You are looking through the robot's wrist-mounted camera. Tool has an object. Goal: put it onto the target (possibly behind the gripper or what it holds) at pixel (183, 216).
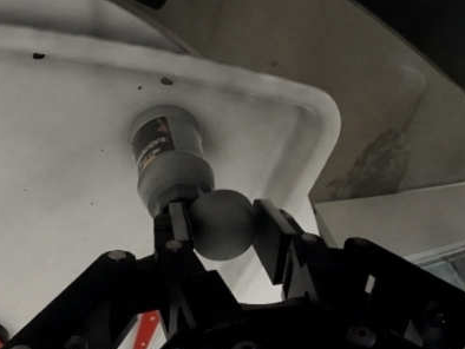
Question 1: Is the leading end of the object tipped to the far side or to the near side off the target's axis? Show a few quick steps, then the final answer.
If it were straight, the object would be seen about 46° from end-on
It's seen about 33° from end-on
Its back end leans 46 - 33 = 13° to the near side, so its leading end points to the far side
Final answer: Far side

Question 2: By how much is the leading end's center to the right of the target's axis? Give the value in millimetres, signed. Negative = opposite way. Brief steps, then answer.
Leading end at (220, 221), target at (183, 216)
Gap along the axis ≈ 8.7 mm
Pushed straight on, it lands at (215, 208)
Its miss has a component of 32.8 px right
Scale that way ≈ 2.23 px/mm
Offset = 32.8 / 2.23 = 14.7 mm
Final answer: +14.7
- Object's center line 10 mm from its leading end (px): (224, 234)
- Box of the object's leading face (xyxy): [184, 189, 254, 250]
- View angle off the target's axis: 44°
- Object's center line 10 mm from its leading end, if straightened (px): (225, 237)
